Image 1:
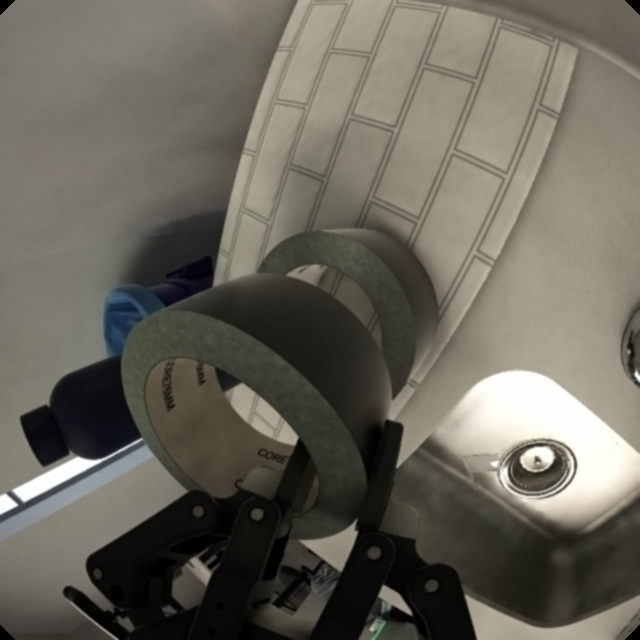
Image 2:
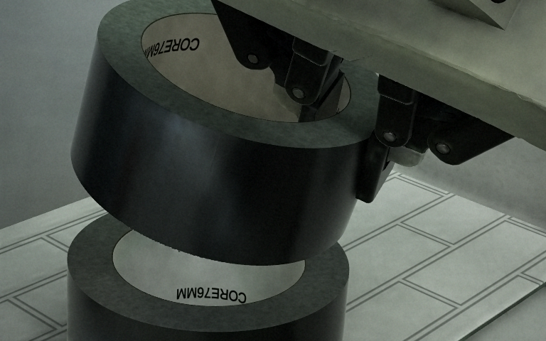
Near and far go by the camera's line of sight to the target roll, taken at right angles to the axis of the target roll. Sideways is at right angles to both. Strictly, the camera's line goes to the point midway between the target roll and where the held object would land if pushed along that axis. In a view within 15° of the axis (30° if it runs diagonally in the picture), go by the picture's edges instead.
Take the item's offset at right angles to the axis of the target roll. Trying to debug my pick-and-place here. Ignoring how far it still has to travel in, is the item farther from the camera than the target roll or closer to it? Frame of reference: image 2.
Closer
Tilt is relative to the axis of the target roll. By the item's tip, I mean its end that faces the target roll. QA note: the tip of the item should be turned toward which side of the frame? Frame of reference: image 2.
Right
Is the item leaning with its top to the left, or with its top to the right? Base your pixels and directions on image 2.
Top to the right
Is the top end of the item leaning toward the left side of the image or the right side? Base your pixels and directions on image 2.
Right side
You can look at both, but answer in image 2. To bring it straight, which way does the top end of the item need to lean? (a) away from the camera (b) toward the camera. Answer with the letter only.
a
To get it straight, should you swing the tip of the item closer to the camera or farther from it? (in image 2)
closer
